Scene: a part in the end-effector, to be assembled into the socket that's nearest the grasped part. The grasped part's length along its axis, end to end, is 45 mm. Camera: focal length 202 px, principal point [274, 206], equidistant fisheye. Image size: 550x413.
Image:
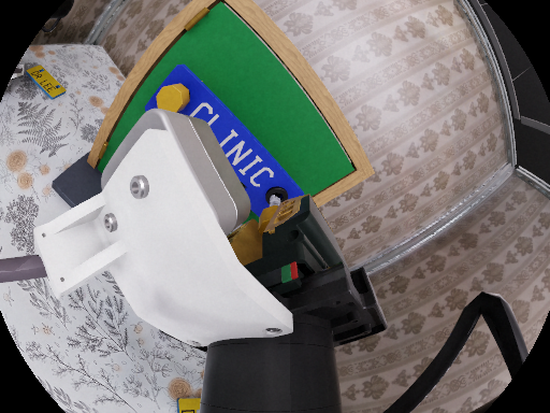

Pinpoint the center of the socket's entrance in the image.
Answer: [276, 197]
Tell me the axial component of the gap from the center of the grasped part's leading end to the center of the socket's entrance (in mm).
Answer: 21.2 mm
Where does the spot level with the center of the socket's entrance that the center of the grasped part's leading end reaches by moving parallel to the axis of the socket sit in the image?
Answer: [274, 186]
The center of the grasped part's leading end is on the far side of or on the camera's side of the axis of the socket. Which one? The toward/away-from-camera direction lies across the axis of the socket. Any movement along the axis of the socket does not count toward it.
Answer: camera's side
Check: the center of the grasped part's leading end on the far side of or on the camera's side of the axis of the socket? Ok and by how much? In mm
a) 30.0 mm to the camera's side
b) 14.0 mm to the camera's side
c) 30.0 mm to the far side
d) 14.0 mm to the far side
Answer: b
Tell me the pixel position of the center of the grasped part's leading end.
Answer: [274, 198]
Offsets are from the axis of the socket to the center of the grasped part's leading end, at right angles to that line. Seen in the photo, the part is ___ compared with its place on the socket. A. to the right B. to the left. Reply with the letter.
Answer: B
